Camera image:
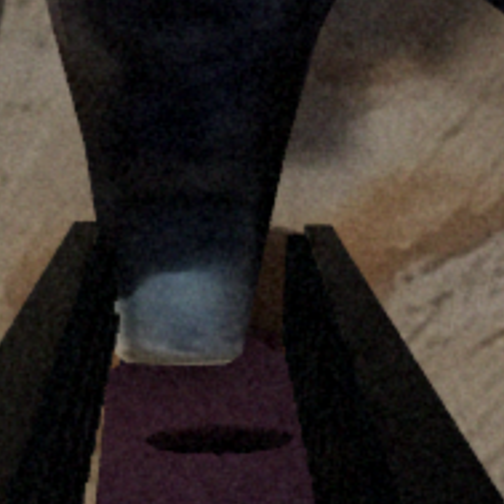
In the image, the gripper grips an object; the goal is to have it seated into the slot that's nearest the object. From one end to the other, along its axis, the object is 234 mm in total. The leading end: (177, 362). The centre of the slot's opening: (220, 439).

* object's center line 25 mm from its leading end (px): (182, 318)
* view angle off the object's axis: 18°
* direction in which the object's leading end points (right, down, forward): [-0.04, 0.64, 0.77]
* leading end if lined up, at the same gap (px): (224, 421)

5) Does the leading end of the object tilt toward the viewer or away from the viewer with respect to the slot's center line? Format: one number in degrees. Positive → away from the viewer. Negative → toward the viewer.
+9

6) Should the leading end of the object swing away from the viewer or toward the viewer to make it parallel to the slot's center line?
toward

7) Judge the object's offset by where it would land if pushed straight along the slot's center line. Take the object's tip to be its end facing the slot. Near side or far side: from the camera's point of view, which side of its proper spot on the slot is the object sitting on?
Far side
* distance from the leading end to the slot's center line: 15.8 mm
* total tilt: 9°
